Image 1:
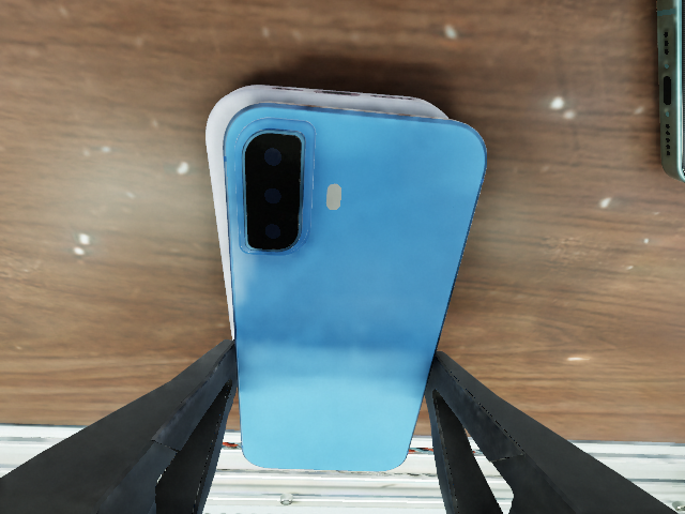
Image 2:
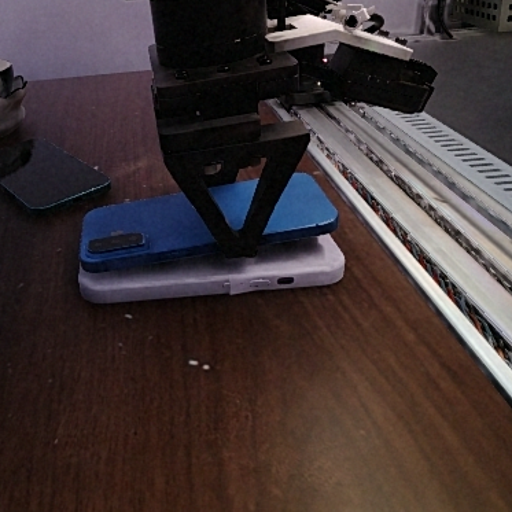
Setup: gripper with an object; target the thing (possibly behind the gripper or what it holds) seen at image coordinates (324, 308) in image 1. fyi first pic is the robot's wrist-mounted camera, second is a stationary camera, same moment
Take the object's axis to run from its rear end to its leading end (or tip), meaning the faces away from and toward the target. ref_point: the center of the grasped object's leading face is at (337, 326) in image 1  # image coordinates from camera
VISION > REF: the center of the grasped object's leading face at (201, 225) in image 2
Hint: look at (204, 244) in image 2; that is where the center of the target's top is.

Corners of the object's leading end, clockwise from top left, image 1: (226, 96), (488, 121), (400, 457), (245, 452)
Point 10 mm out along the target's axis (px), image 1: (323, 326)
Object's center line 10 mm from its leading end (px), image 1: (338, 345)
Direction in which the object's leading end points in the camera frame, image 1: [-0.02, -0.45, 0.89]
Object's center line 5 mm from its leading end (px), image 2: (200, 218)
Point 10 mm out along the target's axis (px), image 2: (203, 229)
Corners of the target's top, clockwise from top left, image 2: (83, 226), (311, 206), (352, 265), (77, 288)
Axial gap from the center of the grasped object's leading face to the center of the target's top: 10 mm
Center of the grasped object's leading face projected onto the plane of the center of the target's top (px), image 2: (202, 240)
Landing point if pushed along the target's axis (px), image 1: (337, 308)
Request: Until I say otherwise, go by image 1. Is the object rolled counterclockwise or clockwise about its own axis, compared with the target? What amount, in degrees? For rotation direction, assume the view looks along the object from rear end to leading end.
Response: Clockwise, 1°
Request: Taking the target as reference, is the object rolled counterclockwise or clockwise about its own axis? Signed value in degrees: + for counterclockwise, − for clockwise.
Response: -1
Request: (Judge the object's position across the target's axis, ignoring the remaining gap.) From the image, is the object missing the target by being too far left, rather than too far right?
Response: No
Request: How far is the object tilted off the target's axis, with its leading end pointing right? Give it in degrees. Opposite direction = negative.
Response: 0
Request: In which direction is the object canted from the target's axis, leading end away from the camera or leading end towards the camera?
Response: Away
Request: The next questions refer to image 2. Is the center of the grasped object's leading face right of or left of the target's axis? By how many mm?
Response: Left, 1 mm
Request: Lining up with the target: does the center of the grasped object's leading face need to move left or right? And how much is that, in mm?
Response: Right, 1 mm
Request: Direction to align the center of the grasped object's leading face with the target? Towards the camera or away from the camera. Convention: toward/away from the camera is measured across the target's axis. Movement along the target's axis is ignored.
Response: Towards
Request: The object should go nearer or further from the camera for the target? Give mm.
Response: Nearer, 5 mm.
